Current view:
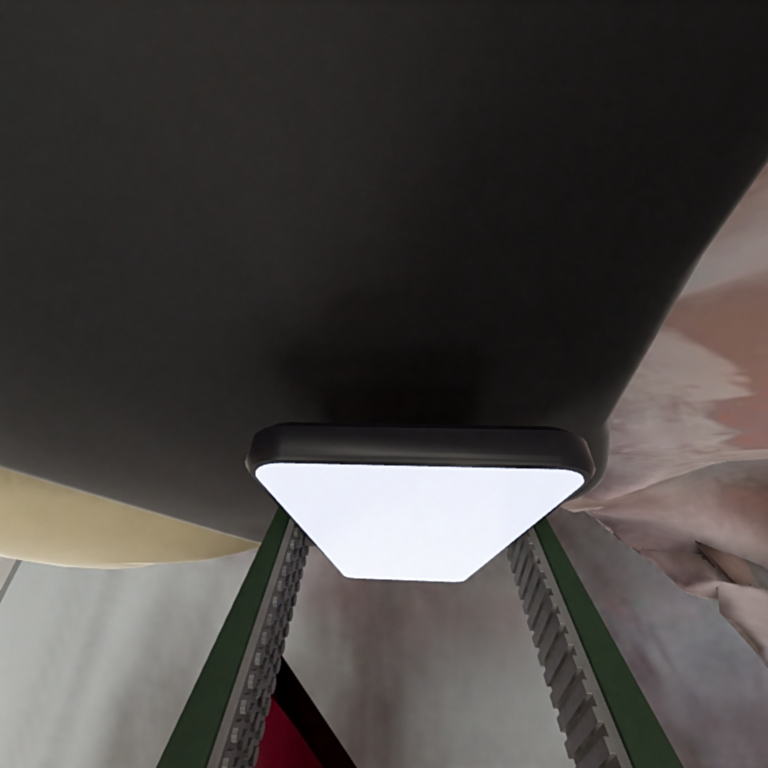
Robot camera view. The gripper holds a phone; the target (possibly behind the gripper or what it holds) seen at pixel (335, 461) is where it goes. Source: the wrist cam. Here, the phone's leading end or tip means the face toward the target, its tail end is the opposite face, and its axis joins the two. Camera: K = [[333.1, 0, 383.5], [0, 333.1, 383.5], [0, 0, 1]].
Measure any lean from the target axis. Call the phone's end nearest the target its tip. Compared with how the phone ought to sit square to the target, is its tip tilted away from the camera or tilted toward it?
Toward it
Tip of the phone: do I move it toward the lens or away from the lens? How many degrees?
Away from the lens, 2°
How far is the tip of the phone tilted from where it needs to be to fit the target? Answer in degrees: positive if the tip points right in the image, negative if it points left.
+3°
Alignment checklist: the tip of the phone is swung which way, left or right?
right
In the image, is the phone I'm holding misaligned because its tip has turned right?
Yes
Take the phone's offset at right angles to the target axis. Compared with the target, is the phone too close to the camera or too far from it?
Too close
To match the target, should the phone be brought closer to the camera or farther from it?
Farther
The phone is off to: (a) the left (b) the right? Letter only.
b
